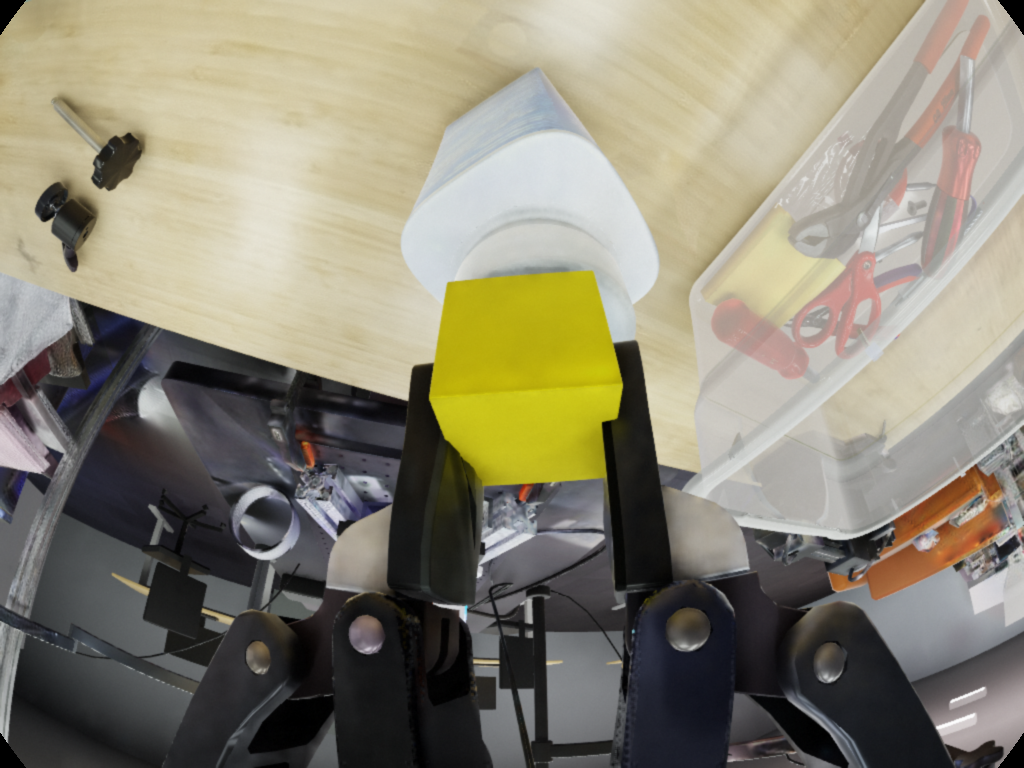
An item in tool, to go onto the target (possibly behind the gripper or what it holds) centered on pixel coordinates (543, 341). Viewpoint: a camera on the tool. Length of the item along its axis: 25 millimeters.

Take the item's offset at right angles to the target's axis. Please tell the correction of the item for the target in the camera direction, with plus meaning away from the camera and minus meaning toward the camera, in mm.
+7.5 mm
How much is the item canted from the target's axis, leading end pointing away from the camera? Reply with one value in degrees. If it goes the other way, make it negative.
0
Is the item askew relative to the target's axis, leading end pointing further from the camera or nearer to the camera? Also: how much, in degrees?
0°
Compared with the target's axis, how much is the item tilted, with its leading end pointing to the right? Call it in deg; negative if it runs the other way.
0
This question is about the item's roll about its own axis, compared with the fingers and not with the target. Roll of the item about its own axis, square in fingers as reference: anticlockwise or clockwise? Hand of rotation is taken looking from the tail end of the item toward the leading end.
clockwise
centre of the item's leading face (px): (525, 329)
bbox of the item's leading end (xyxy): [446, 268, 593, 378]
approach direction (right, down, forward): [-0.01, -0.75, 0.66]
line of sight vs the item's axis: 42°
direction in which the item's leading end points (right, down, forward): [-0.01, -0.76, 0.65]
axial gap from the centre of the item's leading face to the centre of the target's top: 4.1 mm
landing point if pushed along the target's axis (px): (524, 315)
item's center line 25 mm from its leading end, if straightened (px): (530, 442)
